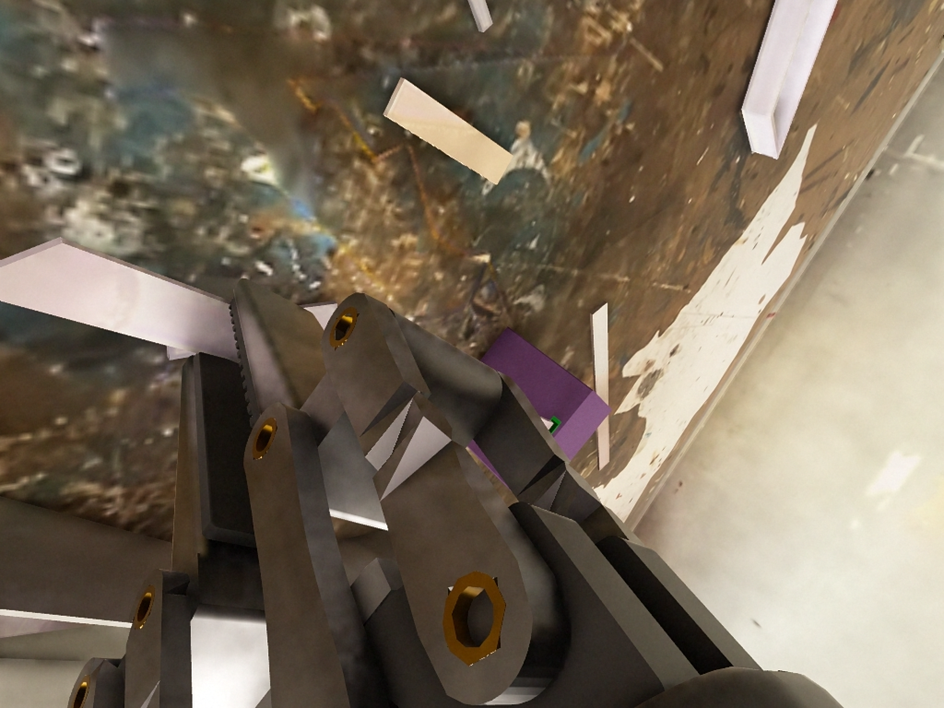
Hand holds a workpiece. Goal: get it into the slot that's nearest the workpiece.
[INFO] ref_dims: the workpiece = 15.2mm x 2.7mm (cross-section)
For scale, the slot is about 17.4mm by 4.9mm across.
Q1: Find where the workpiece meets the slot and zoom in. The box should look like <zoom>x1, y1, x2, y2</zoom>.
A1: <zoom>500, 380, 600, 480</zoom>
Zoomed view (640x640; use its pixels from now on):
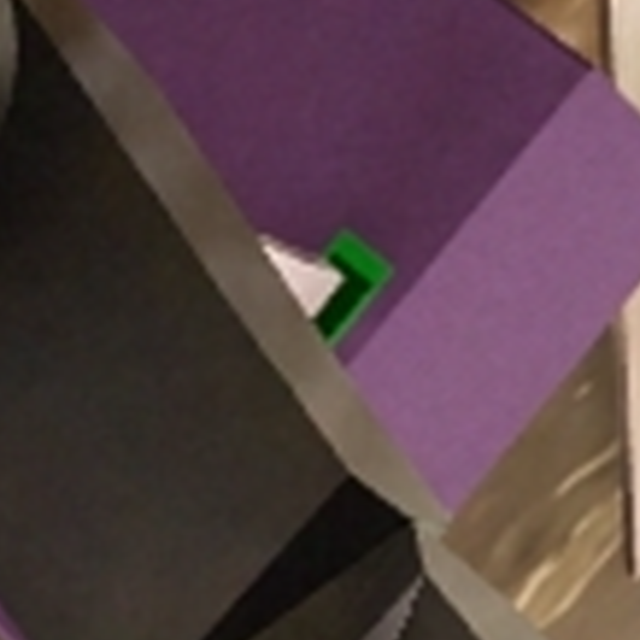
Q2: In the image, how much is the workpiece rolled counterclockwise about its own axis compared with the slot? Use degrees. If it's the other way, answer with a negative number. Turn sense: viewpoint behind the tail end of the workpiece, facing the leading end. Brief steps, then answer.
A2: Across its leading end, its midline runs from (228, 401) to (332, 267)
Matched to the slot, that would run from (230, 402) to (331, 266)
So it's rolled about 1° clockwise
=> -1
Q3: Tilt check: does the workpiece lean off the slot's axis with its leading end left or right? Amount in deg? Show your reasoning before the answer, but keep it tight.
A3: Leading end at (280, 334)
10 mm back along its center line: (233, 319)
If it were straight, that would be at (239, 308)
The difference has a component of 7.1 px left
At about 10.98 px/mm, that's 7.1 / 10.98 = 0.6 mm
Its tail end leans asin(0.6 / 10) = 3° that way, so its leading end points right
=> right, 3°
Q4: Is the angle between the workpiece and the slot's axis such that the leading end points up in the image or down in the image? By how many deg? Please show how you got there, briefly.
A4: Leading end at (280, 334)
10 mm back along its center line: (233, 319)
If it were straight, that would be at (239, 308)
The difference has a component of 9.8 px down in the image
At about 11.35 px/mm, that's 9.8 / 11.35 = 0.9 mm
Its tail end leans asin(0.9 / 10) = 5° that way, so its leading end points up in the image
=> up, 5°
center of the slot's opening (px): (292, 343)
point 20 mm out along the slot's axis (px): (209, 290)
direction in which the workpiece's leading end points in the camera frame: [0.52, 0.25, 0.82]
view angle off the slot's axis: 24°
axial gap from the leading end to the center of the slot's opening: 2.1 mm
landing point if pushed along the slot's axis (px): (288, 339)
